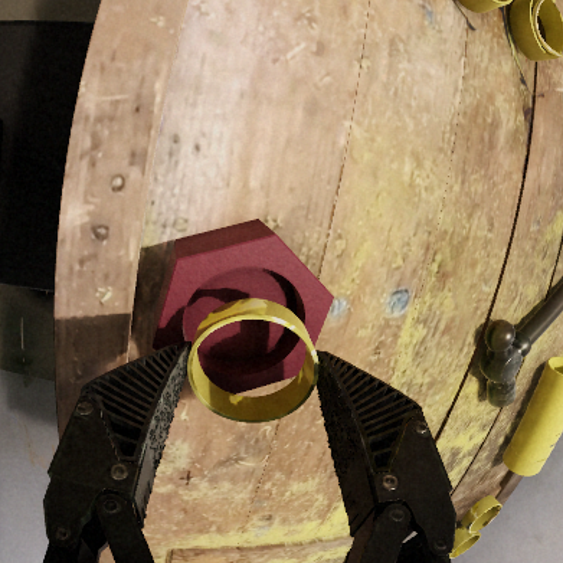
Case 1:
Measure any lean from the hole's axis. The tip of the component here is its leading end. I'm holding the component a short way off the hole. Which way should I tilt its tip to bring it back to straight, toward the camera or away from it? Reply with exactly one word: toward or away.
toward

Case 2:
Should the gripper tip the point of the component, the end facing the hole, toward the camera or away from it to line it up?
Toward the camera

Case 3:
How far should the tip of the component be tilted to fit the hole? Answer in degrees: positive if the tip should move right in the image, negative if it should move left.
-8°

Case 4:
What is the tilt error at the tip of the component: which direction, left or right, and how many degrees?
Right, 8°

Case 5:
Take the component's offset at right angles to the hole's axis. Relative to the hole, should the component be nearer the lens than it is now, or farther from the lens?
Nearer
